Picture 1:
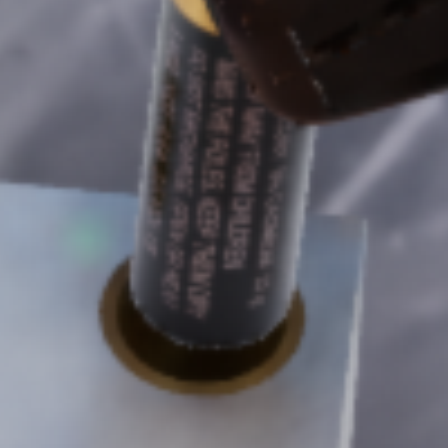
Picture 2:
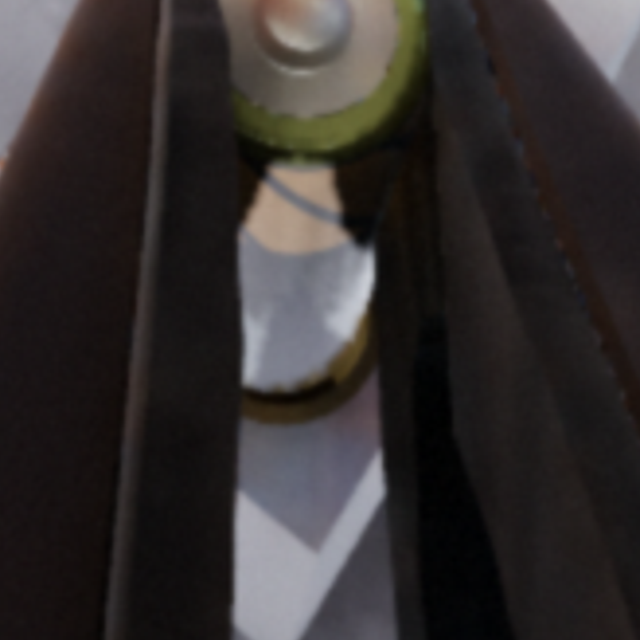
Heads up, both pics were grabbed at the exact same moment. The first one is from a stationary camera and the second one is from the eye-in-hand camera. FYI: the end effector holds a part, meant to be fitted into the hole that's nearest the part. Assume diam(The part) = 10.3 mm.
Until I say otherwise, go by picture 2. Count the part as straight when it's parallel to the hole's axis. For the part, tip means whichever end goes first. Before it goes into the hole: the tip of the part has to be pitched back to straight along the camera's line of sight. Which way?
Toward the lens
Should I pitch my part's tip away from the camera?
No.
